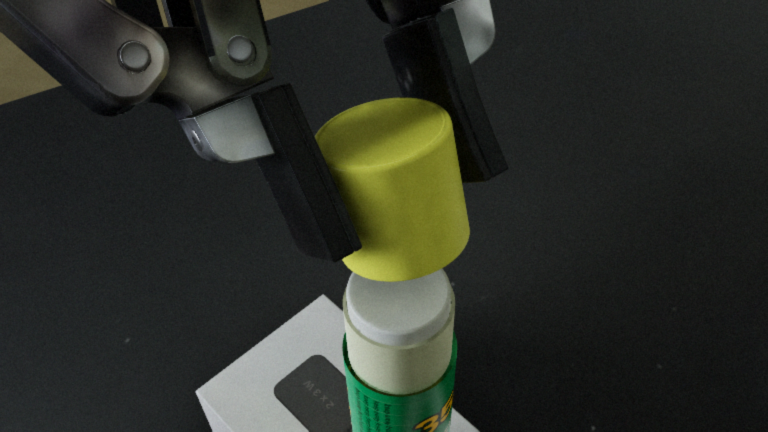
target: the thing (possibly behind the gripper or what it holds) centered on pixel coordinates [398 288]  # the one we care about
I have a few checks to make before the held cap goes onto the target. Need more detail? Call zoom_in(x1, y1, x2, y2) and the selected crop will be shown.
zoom_in(250, 120, 560, 430)
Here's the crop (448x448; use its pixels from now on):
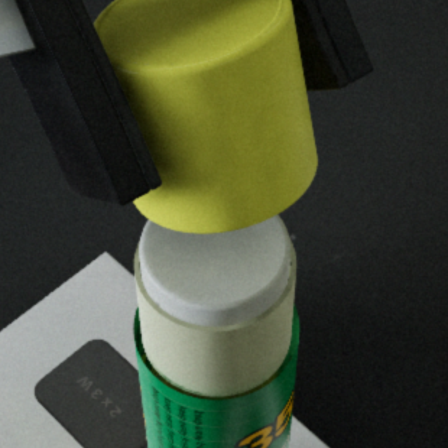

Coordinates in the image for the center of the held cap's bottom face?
[223, 171]

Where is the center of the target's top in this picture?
[214, 243]

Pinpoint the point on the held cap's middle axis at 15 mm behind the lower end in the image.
[205, 93]

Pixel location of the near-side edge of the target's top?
[215, 308]

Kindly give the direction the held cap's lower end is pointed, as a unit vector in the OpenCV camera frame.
[0.19, 0.80, 0.57]

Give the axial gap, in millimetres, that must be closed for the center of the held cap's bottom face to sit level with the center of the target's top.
10 mm

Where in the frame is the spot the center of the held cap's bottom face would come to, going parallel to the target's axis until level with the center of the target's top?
[223, 210]

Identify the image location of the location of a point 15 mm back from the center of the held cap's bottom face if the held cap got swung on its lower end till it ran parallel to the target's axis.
[222, 106]

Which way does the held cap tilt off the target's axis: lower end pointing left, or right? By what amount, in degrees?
9.6° right

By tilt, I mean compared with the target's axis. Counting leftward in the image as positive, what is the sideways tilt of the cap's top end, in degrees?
9.6°

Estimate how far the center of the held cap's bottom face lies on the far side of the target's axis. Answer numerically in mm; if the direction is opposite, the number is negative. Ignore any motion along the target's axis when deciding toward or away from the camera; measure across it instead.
7

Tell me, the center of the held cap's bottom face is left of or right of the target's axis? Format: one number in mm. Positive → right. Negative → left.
1

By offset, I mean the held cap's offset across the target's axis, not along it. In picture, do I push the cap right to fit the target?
No

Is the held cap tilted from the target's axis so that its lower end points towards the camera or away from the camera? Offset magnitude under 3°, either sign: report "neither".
Towards

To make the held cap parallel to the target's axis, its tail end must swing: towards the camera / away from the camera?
Towards

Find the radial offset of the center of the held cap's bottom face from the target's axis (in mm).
7
